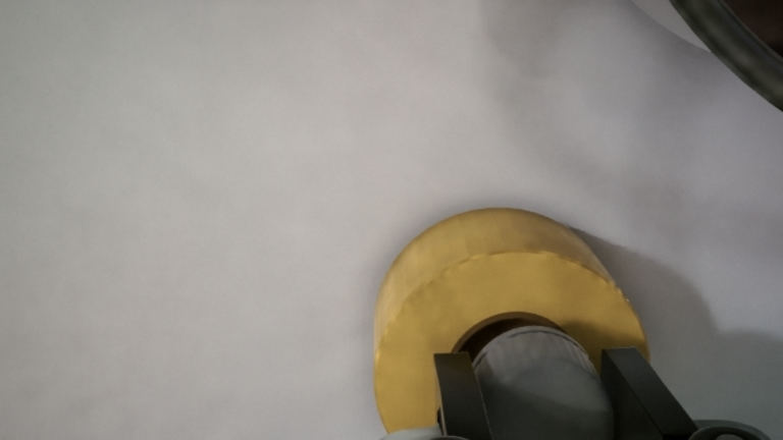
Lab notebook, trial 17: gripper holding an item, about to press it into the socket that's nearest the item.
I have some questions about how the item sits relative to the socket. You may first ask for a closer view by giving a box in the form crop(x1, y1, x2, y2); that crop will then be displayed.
crop(380, 150, 670, 440)
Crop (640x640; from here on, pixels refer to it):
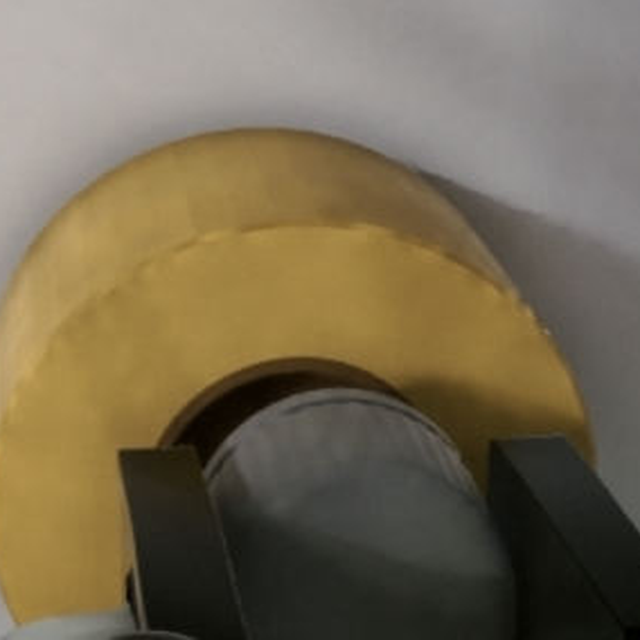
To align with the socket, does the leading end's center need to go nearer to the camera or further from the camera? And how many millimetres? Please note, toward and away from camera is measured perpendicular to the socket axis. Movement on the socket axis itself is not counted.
further, 4.7 mm
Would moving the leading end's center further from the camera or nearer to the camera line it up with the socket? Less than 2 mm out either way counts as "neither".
further
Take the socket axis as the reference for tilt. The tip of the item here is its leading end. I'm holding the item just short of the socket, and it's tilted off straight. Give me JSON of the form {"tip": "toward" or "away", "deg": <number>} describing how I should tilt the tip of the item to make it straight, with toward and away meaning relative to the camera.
{"tip": "toward", "deg": 3.7}
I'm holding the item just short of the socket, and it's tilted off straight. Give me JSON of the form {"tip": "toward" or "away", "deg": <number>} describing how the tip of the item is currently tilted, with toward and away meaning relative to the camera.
{"tip": "away", "deg": 3.7}
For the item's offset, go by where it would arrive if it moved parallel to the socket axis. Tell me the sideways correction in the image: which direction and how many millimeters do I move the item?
Left, 2.8 mm
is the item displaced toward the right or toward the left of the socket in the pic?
toward the right
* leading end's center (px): (332, 536)
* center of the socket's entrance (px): (292, 509)
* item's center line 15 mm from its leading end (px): (360, 614)
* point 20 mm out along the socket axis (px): (326, 615)
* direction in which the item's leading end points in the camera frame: [0.00, -0.24, 0.97]
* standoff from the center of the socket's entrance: 15.2 mm
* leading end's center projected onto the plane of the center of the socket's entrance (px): (305, 462)
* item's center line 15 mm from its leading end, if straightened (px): (362, 624)
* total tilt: 3.7°
